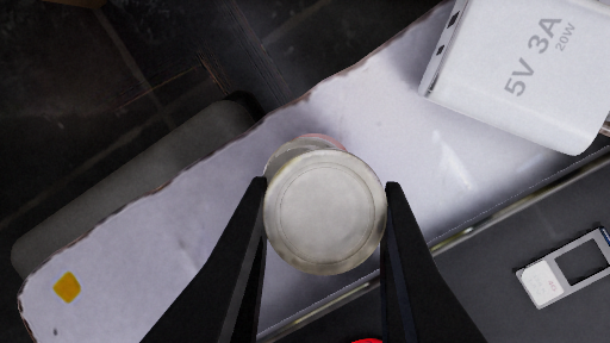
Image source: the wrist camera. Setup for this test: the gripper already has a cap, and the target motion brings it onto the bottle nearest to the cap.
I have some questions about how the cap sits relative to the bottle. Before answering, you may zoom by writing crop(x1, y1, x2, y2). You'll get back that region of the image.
crop(180, 60, 440, 320)
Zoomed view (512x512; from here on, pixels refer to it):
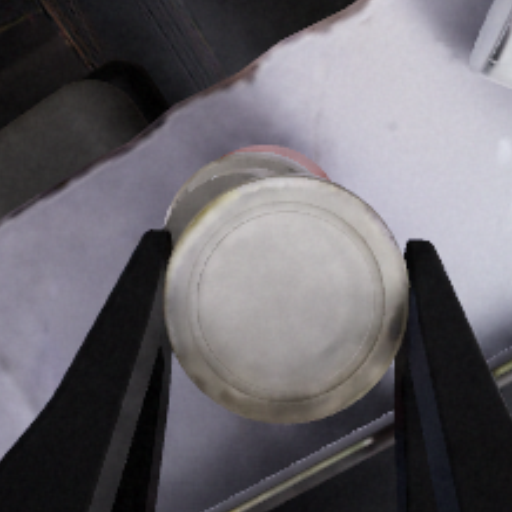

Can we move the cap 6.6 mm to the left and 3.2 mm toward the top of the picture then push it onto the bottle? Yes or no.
No. Tilt the cap's rear end 4° to the left and 4° toward the bottom of the picture, pivoting on its leading end. Then make that move, and push it straight on.
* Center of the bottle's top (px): (242, 259)
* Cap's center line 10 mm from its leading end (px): (284, 302)
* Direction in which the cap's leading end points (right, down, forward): [0.06, -0.10, 0.99]
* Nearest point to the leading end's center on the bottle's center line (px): (238, 264)
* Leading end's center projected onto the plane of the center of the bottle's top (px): (288, 282)
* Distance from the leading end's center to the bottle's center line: 7.3 mm
